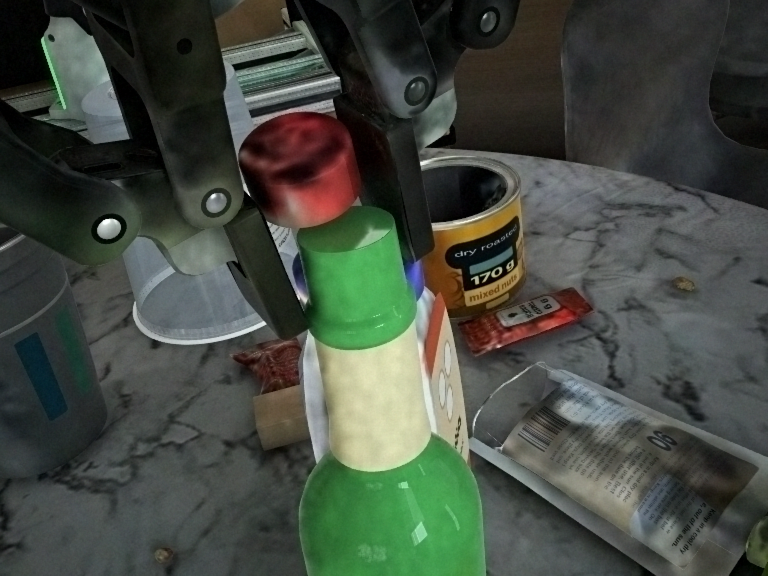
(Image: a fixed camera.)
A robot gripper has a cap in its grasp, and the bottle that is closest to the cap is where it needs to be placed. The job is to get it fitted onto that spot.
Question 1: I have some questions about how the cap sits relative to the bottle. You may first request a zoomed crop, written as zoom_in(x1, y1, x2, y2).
zoom_in(240, 70, 480, 310)
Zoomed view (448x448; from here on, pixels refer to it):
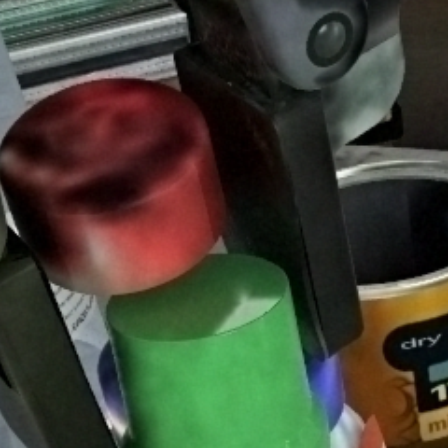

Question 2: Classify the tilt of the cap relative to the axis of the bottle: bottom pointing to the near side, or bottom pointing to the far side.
far side

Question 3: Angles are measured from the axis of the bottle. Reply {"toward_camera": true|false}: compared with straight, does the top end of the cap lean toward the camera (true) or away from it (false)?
{"toward_camera": true}

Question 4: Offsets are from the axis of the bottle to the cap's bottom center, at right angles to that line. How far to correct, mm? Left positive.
-6 mm

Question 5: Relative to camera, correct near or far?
Near

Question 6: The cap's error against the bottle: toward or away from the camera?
Away

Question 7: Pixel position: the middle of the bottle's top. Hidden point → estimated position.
[196, 294]

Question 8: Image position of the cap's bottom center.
[124, 224]

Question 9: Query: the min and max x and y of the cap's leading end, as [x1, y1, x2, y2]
[24, 158, 226, 296]

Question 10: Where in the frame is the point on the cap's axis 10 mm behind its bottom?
[107, 158]

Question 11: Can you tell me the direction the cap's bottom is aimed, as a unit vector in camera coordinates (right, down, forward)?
[0.13, 0.65, 0.74]

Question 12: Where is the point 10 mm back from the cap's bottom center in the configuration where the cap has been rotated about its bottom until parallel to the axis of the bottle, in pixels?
[106, 145]

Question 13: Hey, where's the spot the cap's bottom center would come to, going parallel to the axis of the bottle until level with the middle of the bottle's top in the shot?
[133, 261]
